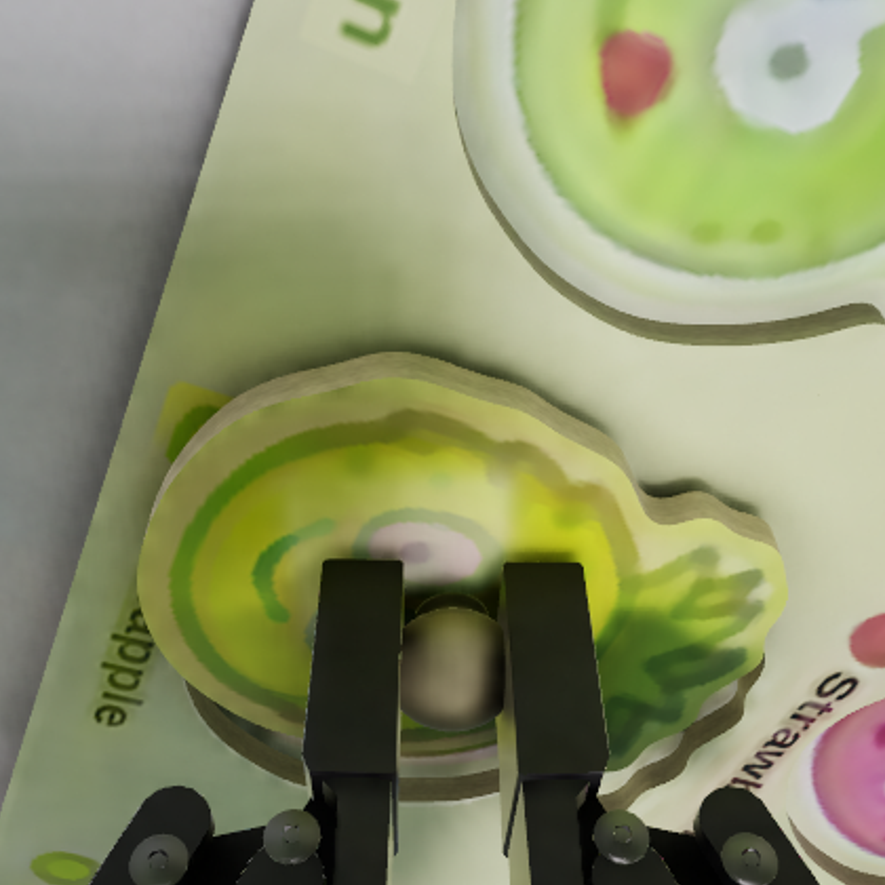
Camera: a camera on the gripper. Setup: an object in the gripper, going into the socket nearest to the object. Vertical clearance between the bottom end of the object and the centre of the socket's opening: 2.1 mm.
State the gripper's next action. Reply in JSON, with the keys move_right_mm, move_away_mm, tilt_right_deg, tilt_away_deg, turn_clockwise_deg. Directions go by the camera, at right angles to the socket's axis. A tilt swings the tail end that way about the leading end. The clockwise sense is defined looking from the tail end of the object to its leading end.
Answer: {"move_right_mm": 0.4, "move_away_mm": 16.8, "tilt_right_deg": 1, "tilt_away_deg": -1, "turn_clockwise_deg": 0}

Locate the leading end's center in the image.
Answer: (465, 587)

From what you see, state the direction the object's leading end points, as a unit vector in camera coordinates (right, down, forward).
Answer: [-0.03, -0.65, 0.75]

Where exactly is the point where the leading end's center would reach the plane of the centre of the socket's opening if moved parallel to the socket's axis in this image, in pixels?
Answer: (464, 573)

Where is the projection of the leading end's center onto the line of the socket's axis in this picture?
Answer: (476, 695)

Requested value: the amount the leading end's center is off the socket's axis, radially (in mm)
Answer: 17
